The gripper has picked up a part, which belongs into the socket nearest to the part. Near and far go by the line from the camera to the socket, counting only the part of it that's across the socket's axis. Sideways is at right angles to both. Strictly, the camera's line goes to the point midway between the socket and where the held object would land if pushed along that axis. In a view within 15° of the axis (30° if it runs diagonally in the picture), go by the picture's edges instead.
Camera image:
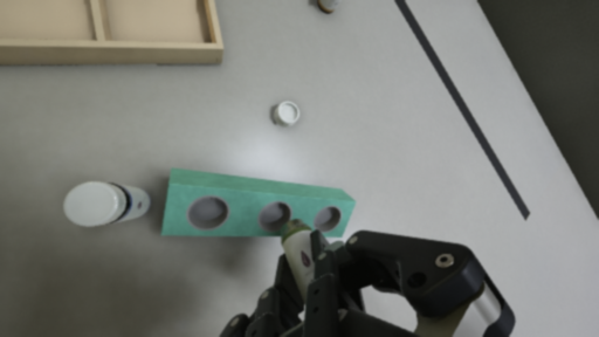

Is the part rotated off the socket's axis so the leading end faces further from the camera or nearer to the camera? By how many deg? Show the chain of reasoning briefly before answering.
Leading end at (292, 226)
30 mm back along its center line: (308, 263)
If it were straight, that would be at (308, 254)
The difference has a component of 9.6 px further from the camera
At about 1.05 px/mm, that's 9.6 / 1.05 = 9.1 mm
Its tail end leans asin(9.1 / 30) = 18° that way, so its leading end points nearer to the camera
Answer: 18° nearer
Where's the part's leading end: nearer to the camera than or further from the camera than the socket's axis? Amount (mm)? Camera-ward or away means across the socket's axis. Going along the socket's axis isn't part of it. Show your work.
Leading end at (292, 226), socket at (275, 216)
Gap along the axis ≈ 12.2 mm
Pushed straight in, it lands at (286, 217)
Its miss has a component of 6.6 px further from the camera
Scale that way ≈ 1.01 px/mm
Offset = 6.6 / 1.01 = 6.5 mm
Answer: 6.5 mm further
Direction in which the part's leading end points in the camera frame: [-0.38, -0.65, 0.66]
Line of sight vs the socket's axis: 38°
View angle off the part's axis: 60°
